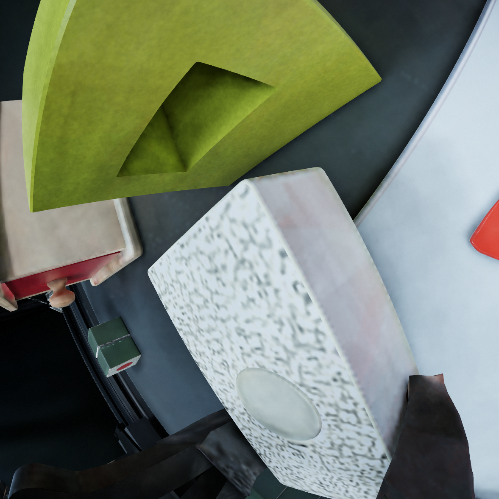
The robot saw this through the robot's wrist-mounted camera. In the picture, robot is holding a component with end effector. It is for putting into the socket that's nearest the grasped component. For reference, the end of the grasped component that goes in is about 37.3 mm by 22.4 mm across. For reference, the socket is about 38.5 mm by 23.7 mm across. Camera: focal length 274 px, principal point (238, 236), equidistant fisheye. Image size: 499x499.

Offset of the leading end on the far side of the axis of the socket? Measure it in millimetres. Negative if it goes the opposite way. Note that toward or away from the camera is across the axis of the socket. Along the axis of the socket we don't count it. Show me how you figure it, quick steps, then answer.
Leading end at (224, 221), socket at (189, 132)
Gap along the axis ≈ 23.1 mm
Pushed straight in, it lands at (186, 124)
Its miss has a component of 7.9 px nearer to the camera
Scale that way ≈ 2.22 px/mm
Offset = 7.9 / 2.22 = 3.6 mm
So: -3.6
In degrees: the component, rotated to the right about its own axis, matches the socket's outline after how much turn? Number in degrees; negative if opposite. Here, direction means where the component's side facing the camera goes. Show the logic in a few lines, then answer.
Across its leading end, its midline runs from (179, 237) to (258, 209)
Matched to the socket, that would run from (180, 236) to (257, 210)
So it's rolled about 1° to the left
So: +1
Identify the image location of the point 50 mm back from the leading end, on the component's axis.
(336, 421)
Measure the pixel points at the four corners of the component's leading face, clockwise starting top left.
(145, 271), (246, 174), (320, 163), (215, 242)
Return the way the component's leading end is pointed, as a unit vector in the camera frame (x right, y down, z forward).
[-0.48, -0.87, 0.11]
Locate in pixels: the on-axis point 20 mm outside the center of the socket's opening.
(220, 210)
